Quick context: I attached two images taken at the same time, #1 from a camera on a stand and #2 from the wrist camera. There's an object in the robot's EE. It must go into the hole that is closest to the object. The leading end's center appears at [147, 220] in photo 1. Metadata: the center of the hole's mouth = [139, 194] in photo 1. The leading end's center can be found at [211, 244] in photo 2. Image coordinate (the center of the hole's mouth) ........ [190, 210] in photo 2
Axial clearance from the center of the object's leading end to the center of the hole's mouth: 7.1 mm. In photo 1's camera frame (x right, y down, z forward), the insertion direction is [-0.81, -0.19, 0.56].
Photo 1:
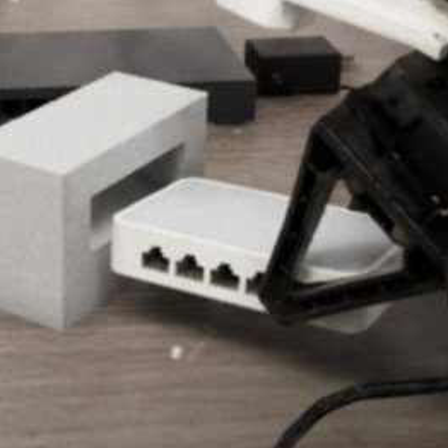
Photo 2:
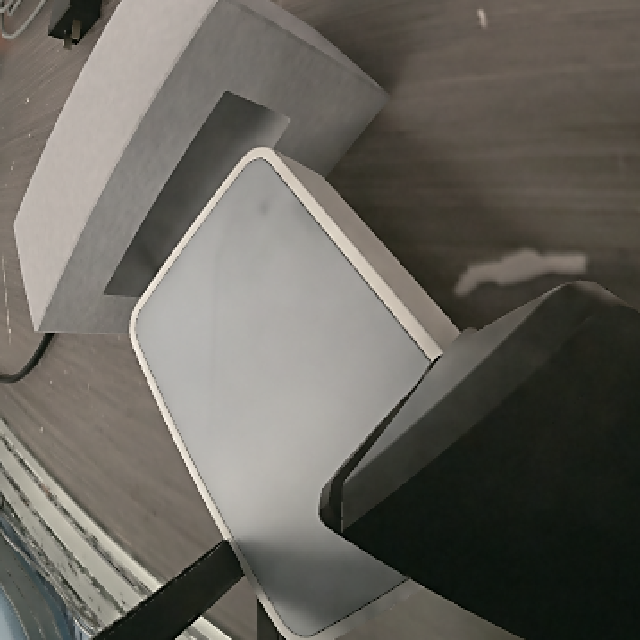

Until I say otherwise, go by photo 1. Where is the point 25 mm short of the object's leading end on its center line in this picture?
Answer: [202, 233]

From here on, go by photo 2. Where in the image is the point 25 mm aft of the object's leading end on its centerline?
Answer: [249, 308]

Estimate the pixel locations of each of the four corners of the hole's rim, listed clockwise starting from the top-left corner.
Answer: [225, 89], [293, 119], [167, 299], [102, 294]

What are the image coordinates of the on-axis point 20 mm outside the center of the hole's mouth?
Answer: [217, 261]

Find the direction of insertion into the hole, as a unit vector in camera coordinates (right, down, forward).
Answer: [-0.52, -0.71, 0.48]

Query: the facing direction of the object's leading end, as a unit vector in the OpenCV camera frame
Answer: [-0.53, -0.67, 0.52]

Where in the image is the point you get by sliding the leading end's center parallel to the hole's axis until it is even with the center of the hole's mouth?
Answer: [202, 228]

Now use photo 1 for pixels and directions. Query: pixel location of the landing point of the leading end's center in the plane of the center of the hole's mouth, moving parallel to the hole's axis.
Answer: [132, 216]

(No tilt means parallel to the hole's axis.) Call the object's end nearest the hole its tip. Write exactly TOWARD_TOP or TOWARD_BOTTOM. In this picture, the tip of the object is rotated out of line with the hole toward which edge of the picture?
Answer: TOWARD_BOTTOM

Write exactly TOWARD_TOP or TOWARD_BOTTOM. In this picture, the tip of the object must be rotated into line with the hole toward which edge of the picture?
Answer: TOWARD_TOP

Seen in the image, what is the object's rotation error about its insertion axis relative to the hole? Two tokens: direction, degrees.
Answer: clockwise 6

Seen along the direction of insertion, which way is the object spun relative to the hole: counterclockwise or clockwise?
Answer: It's spun clockwise.

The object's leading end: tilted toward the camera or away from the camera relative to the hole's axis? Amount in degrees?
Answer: 2 degrees toward

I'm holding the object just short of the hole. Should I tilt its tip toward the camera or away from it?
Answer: Away from the camera.

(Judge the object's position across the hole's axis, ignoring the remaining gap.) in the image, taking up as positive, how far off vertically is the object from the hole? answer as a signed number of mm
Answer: -9 mm

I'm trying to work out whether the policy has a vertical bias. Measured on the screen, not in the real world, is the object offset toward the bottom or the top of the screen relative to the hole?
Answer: Bottom
